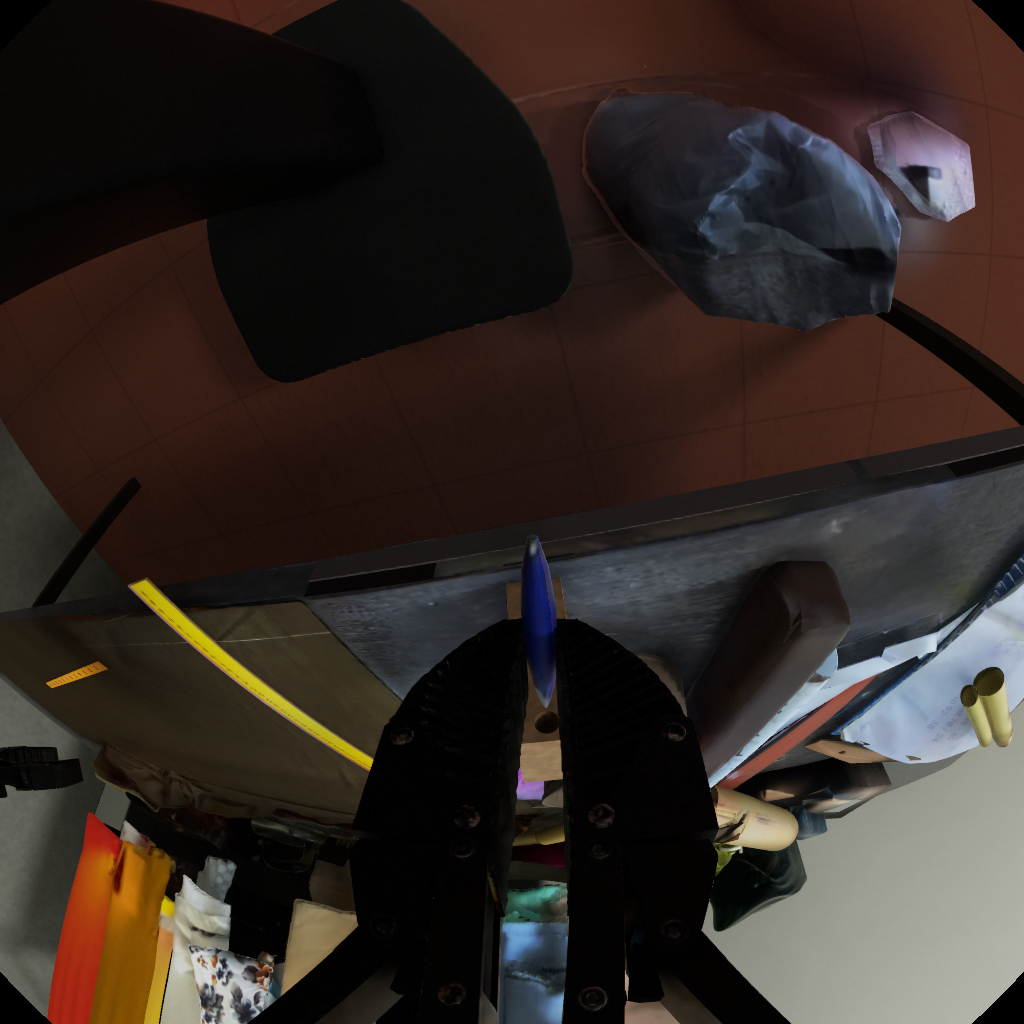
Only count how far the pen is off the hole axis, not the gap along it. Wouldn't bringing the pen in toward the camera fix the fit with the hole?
No

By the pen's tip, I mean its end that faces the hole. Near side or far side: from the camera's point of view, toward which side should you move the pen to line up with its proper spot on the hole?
Far side
